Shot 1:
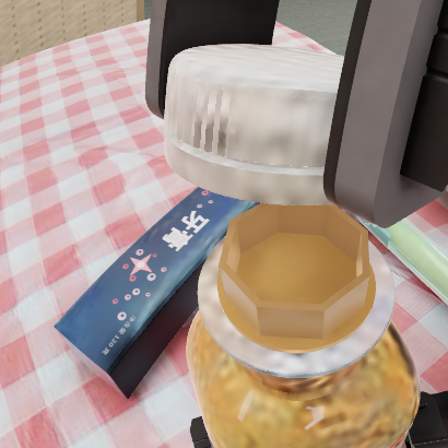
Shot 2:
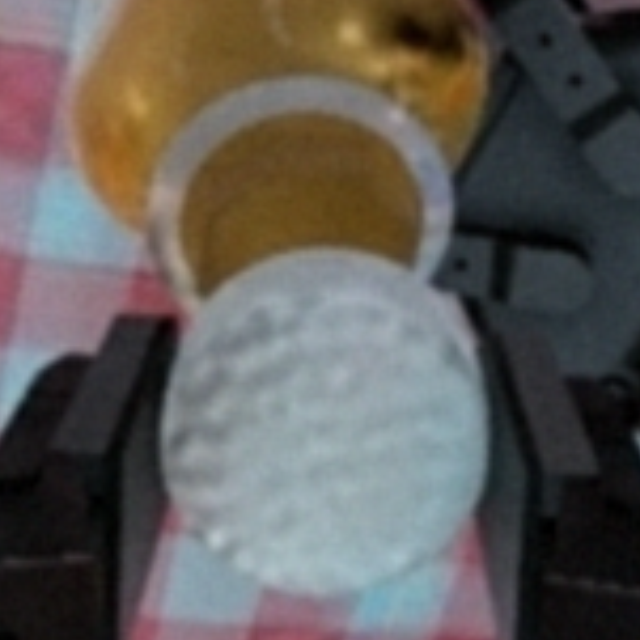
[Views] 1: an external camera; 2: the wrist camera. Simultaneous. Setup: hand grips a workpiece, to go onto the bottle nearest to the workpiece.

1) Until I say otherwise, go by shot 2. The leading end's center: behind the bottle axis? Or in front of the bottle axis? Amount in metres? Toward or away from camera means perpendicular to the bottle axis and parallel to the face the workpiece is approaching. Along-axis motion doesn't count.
Behind, 0.0034 m
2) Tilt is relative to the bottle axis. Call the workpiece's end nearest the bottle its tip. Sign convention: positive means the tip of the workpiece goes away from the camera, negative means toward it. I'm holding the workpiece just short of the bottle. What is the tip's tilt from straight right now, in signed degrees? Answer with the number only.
14
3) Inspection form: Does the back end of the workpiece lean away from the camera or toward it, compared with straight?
The back end leans 14° toward the camera.
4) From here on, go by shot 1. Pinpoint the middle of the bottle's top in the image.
(295, 246)
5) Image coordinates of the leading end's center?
(283, 151)
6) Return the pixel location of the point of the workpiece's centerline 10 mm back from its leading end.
(292, 84)
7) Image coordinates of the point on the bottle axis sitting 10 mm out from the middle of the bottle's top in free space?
(296, 206)
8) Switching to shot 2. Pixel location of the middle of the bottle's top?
(309, 263)
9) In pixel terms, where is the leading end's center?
(326, 396)
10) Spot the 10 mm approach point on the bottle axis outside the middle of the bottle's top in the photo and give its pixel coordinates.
(316, 306)
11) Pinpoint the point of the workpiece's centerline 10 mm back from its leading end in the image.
(325, 434)
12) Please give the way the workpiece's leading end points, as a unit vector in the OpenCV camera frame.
[0.00, -0.17, 0.99]
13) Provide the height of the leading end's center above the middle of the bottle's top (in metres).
0.0232 m
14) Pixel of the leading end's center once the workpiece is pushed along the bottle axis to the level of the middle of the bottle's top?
(308, 286)
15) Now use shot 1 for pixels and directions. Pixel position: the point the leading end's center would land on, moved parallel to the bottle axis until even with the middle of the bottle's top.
(283, 256)
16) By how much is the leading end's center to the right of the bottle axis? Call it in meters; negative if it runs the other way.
-0.0024
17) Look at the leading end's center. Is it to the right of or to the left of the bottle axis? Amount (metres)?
Left, 0.0024 m
